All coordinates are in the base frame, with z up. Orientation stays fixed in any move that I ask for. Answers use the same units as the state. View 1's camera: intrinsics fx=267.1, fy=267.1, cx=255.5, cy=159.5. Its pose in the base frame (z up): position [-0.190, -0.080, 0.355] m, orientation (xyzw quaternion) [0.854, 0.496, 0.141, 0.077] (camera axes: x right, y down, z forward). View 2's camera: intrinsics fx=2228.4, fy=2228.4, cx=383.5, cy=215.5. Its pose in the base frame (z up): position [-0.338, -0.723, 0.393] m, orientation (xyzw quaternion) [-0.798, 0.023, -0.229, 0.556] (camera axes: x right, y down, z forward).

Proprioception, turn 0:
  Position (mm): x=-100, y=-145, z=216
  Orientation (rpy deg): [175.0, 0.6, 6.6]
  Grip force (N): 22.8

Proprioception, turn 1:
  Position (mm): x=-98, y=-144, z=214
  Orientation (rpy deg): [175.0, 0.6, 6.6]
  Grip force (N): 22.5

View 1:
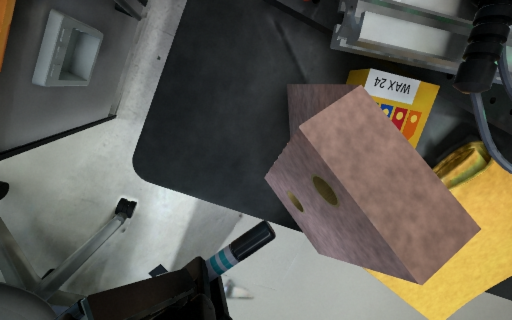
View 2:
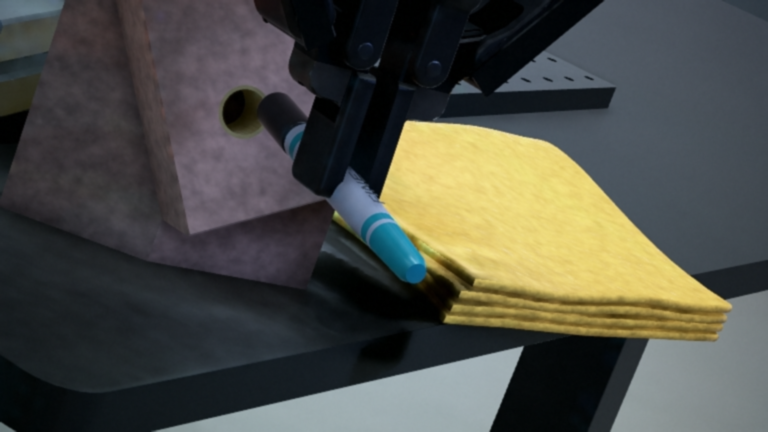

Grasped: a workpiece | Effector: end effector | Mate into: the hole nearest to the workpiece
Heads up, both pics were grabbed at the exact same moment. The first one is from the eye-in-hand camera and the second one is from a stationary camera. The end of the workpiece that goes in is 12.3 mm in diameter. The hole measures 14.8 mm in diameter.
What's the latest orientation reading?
[175.0, 0.6, 6.6]
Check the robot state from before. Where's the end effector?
x=-98, y=-144, z=214
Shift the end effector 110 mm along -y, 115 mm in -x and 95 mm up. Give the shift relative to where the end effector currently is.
x=-115, y=-110, z=95
